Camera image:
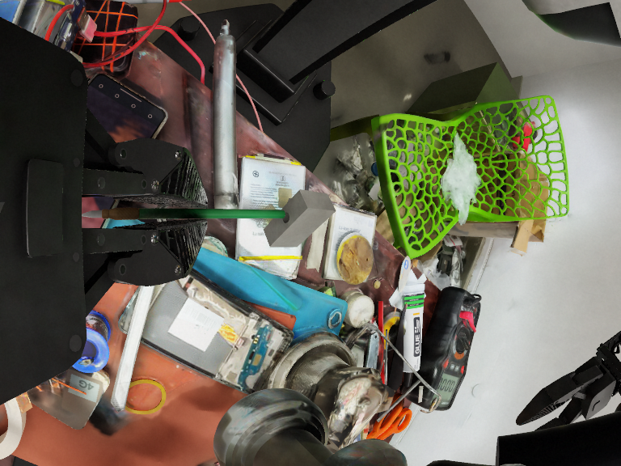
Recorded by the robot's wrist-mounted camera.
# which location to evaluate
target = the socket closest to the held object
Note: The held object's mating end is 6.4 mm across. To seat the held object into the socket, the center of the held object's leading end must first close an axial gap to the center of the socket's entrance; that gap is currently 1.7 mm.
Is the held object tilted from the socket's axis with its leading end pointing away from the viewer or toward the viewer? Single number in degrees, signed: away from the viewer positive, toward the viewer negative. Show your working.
Leading end at (283, 214)
50 mm back along its center line: (225, 213)
If it were straight, that would be at (225, 209)
The difference has a component of 0.0 px toward the viewer
At about 0.73 px/mm, that's 0.0 / 0.73 = 0.0 mm
Its tail end leans asin(0.0 / 50) = 0° that way
Final answer: 0
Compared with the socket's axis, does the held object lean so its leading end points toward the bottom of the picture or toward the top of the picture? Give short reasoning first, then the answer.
Leading end at (283, 214)
50 mm back along its center line: (225, 213)
If it were straight, that would be at (225, 209)
The difference has a component of 4.4 px toward the bottom of the picture
At about 1.51 px/mm, that's 4.4 / 1.51 = 2.9 mm
Its tail end leans asin(2.9 / 50) = 3° that way, so its leading end points toward the top of the picture
Final answer: up
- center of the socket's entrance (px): (285, 217)
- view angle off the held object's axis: 50°
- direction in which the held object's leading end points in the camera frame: [0.71, -0.03, 0.70]
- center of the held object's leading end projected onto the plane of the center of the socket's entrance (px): (284, 214)
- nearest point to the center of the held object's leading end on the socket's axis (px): (284, 217)
